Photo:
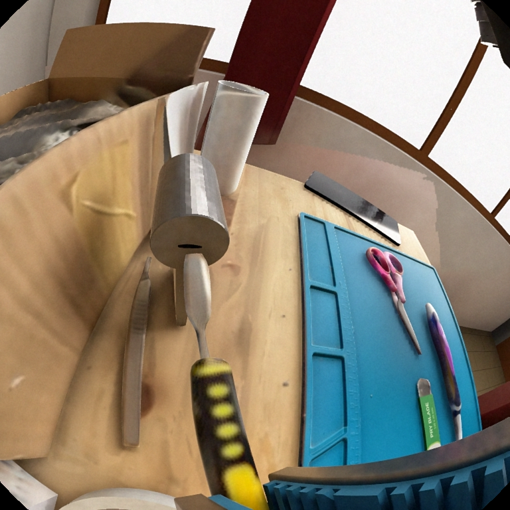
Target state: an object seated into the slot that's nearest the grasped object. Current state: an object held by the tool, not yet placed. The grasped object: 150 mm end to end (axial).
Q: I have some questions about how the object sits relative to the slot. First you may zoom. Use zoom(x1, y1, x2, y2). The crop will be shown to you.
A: zoom(90, 180, 270, 360)
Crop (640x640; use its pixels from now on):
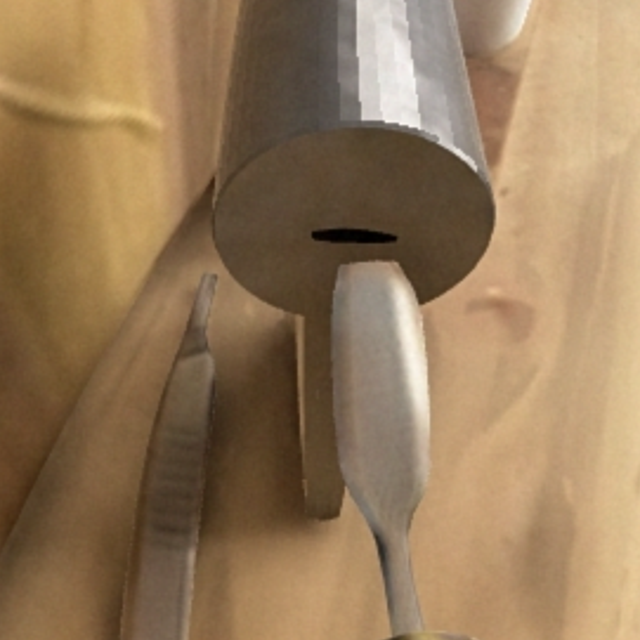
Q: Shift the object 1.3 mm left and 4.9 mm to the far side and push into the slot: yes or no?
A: No. Swing the object's back end 2.7 deg to the far side, pivoting on its leading end. Then make that move, and push it straight in.
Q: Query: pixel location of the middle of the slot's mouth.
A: (354, 235)
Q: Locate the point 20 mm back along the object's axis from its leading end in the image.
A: (393, 452)
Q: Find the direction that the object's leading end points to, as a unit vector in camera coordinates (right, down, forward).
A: [-0.25, -0.73, 0.64]
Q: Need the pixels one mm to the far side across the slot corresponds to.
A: 6.6
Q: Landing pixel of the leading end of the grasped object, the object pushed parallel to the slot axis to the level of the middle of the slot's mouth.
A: (365, 200)
